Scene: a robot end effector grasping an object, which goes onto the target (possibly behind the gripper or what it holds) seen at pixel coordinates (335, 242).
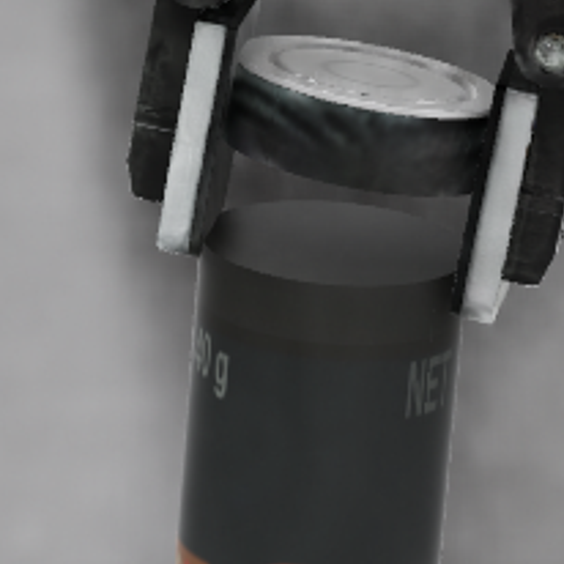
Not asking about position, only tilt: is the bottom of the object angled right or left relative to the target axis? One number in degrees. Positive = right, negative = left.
-6
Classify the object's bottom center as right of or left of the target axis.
Right
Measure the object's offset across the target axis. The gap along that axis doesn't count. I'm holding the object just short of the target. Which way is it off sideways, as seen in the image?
Right.
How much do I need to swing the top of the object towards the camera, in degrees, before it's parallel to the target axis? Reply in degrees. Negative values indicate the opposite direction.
4
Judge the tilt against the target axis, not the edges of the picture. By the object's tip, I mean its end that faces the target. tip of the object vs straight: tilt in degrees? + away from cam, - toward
-4°
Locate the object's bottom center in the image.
[354, 156]
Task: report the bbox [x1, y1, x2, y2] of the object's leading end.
[221, 117, 487, 197]
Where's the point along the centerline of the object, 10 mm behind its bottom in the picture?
[367, 91]
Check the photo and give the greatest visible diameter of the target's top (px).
272
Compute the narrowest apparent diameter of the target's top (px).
84
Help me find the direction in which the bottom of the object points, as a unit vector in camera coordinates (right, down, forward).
[-0.19, 0.96, 0.19]
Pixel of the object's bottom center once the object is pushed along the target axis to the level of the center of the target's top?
[347, 242]
